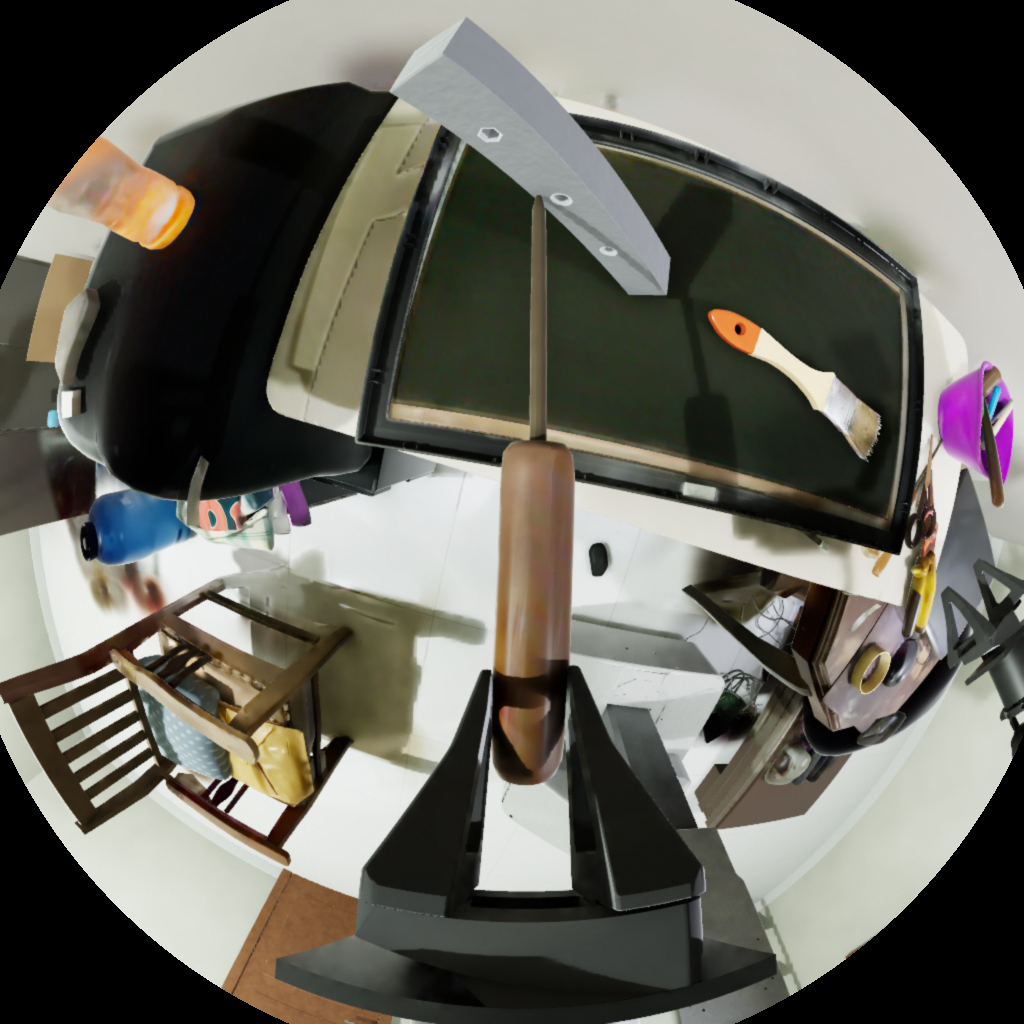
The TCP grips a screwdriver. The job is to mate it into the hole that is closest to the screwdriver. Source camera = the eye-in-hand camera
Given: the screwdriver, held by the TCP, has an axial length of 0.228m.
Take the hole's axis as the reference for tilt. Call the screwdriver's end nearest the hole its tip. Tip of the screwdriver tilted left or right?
Left
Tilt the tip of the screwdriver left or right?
Right
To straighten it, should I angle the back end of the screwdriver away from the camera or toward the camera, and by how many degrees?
Away from the camera, 9.7 degrees
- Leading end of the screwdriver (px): [538, 196]
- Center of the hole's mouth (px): [561, 199]
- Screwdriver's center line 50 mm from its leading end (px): [539, 290]
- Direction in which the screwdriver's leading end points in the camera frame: [0.03, -1.00, -0.01]
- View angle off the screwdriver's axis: 43.7°
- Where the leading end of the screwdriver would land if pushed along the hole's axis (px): [539, 194]
